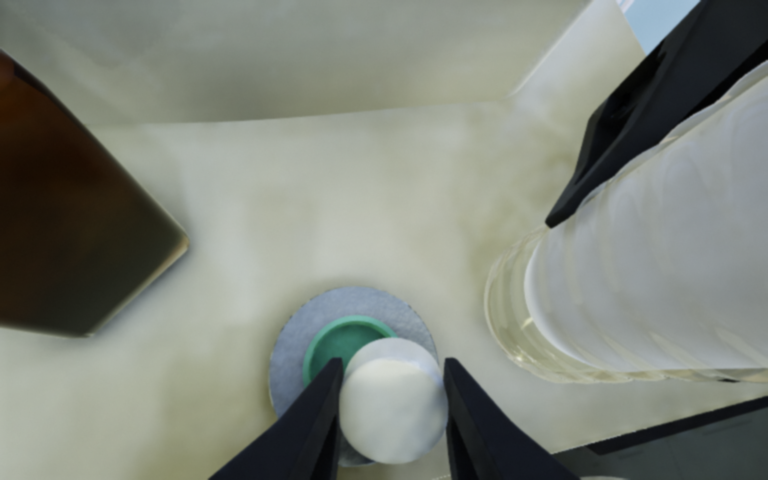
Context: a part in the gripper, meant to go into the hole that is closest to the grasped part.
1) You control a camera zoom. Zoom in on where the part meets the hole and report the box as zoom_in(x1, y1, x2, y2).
zoom_in(300, 190, 590, 480)
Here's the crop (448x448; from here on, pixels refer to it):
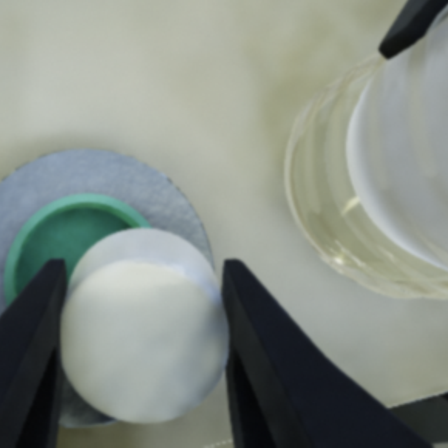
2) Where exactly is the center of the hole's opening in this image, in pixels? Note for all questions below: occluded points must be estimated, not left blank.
(87, 275)
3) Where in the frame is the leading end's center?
(143, 303)
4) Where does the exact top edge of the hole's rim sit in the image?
(89, 202)
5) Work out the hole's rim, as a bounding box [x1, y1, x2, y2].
[13, 202, 158, 356]
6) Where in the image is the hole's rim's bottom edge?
(85, 356)
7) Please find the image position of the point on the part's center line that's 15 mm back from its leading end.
(143, 344)
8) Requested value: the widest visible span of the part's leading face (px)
155 px
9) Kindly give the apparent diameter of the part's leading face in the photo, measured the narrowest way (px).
148 px
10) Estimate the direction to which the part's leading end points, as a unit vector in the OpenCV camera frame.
[0.03, -0.07, 1.00]
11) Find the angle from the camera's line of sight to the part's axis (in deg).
26 degrees
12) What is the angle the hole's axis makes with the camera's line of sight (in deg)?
4 degrees
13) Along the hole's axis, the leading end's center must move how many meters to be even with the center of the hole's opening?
Can't tell exactly from nearly end-on: about 0.006 to 0.020 m. A look from the side would settle it.
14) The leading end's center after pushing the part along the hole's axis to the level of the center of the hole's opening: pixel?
(131, 302)
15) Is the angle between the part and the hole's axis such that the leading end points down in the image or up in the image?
Up
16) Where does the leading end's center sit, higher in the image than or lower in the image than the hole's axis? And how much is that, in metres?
Lower, 0.005 m
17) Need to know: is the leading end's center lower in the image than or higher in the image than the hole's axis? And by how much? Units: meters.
Lower, 0.005 m
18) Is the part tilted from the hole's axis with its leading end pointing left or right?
Right
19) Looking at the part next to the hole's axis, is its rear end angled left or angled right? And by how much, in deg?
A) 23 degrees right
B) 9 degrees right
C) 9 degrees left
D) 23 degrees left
C
